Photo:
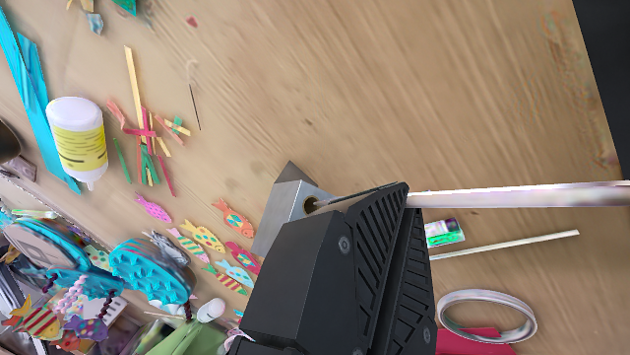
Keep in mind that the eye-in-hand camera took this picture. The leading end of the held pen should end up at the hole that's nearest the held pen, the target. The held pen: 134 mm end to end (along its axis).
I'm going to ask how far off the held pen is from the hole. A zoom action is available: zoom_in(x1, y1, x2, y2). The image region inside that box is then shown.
zoom_in(260, 160, 360, 260)
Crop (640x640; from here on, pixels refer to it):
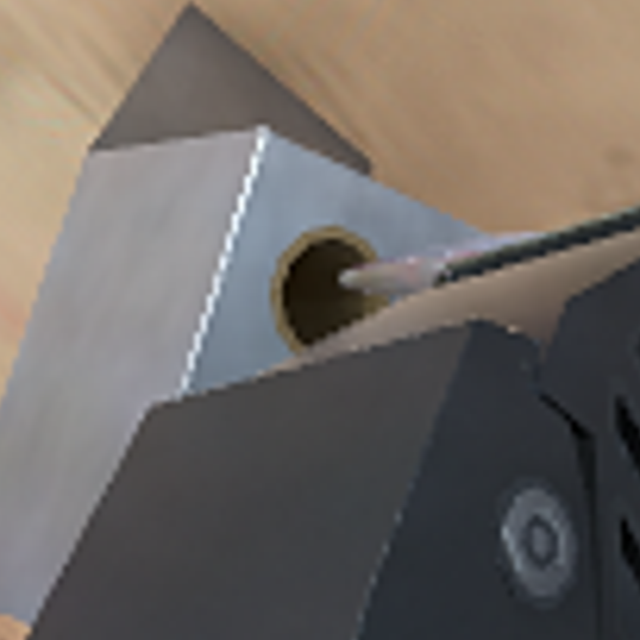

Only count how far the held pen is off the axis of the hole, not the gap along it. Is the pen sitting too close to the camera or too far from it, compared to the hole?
Too far

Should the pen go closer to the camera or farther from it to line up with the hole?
Closer
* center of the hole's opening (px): (330, 296)
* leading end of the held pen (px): (349, 278)
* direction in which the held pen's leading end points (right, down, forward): [-0.56, 0.10, 0.82]
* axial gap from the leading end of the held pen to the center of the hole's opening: 0.8 mm
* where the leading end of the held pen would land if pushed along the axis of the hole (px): (345, 278)
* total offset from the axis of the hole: 2.5 mm
